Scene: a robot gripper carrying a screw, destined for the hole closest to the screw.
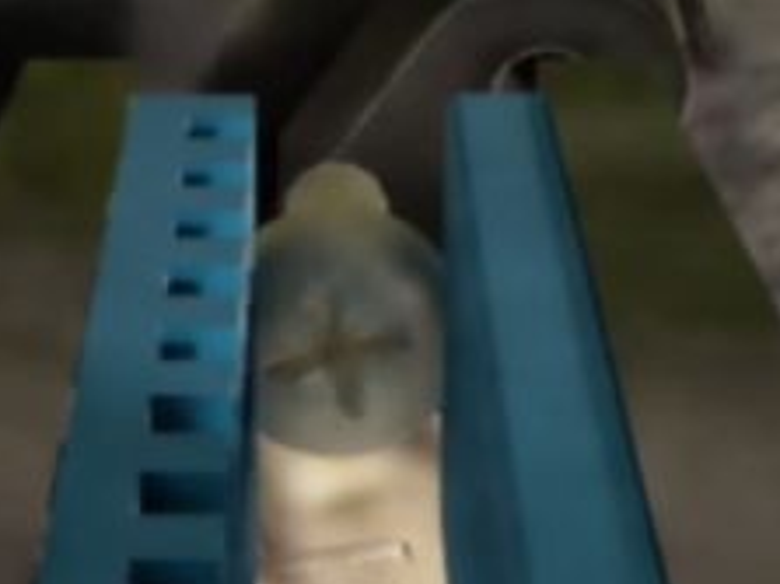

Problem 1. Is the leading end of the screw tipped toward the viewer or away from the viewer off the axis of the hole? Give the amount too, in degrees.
Away, 15.7 degrees
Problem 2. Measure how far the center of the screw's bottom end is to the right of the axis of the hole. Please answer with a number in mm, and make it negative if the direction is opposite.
-8.6
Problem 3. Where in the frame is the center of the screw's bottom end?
(335, 208)
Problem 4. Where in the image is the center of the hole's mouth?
(546, 97)
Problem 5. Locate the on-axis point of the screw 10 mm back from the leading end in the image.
(336, 298)
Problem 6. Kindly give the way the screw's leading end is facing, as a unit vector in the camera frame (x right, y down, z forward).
[0.01, -0.32, 0.95]
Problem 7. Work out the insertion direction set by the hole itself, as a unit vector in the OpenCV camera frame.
[0.00, -0.56, 0.83]
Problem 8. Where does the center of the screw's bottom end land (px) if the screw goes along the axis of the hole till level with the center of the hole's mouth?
(334, 99)
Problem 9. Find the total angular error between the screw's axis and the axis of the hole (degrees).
15.7 degrees
